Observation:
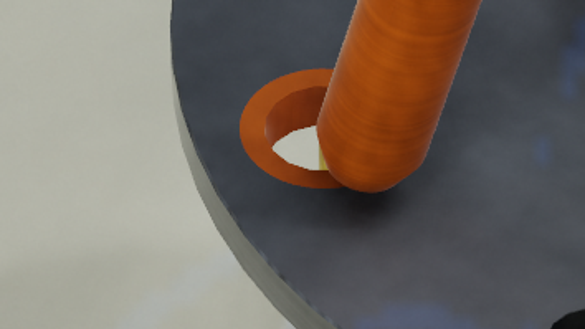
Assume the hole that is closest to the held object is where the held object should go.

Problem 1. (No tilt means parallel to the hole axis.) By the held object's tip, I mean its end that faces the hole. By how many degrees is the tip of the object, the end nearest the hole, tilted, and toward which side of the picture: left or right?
13° to the left

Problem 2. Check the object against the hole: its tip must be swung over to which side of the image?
Right

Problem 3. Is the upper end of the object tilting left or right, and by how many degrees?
Right, 13 degrees

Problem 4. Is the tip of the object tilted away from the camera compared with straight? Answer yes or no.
yes

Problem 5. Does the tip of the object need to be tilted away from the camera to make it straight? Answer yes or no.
no

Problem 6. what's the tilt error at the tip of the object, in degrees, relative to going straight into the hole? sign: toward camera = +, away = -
-2°

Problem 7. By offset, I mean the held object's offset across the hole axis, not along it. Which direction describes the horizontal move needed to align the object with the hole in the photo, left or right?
Left

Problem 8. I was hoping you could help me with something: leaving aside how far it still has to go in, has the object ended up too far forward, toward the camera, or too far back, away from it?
forward

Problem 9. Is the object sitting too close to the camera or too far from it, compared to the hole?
Too close

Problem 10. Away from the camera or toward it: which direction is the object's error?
Toward the camera.
